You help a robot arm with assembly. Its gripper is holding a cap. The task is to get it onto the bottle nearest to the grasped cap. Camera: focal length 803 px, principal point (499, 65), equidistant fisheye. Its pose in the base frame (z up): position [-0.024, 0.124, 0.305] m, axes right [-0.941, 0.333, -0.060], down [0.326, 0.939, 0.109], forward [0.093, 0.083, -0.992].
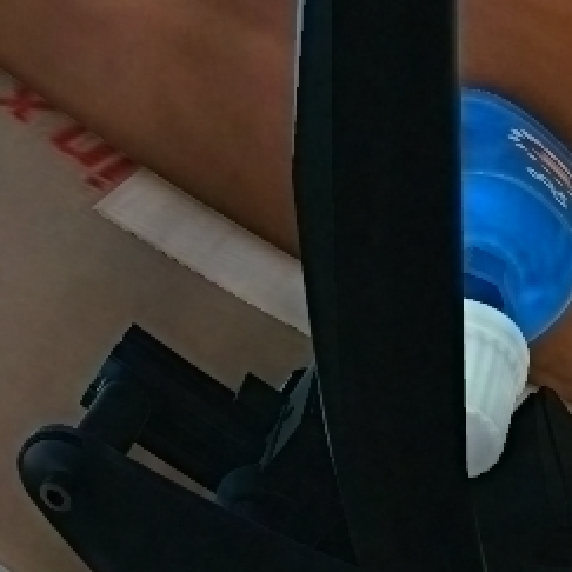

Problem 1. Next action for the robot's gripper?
Tilt the cap's tail end 15° toward the camera, pivoting on its leading end. Shift the cap 1.9 mm away from the camera. Then slide it straight on.
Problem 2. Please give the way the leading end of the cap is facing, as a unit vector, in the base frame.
[-0.12, -0.23, -0.97]
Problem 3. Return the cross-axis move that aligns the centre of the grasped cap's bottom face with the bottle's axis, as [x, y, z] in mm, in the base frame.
[1.3, 1.4, 0.0]
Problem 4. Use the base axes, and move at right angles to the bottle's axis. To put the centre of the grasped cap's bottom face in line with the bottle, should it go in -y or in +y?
+y
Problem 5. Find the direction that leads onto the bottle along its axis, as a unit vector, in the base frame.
[0.00, 0.00, -1.00]
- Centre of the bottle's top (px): (466, 311)
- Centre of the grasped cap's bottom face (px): (458, 349)
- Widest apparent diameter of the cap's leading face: 141 px
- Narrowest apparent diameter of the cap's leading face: 102 px
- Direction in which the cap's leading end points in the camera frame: [0.09, -0.36, 0.93]
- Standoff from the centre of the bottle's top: 21.8 mm
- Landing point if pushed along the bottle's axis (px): (469, 303)
